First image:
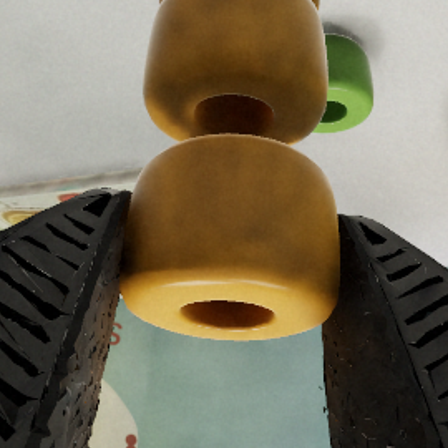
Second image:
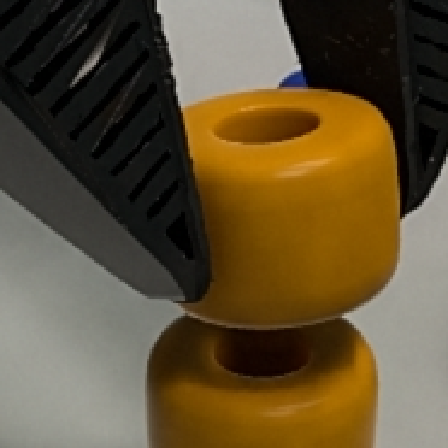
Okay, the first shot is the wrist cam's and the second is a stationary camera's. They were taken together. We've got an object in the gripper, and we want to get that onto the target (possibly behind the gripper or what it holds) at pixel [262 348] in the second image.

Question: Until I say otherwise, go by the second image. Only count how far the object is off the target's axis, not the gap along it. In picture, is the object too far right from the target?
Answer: Yes

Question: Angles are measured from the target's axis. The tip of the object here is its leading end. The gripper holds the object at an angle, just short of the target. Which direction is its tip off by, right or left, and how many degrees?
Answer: Right, 6 degrees

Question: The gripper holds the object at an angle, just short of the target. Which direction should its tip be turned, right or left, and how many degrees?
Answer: Left, 6 degrees

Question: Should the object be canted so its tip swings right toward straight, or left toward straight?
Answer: Left

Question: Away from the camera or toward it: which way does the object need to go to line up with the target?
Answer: away

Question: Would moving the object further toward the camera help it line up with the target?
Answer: No

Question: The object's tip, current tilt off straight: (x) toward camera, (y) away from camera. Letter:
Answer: x
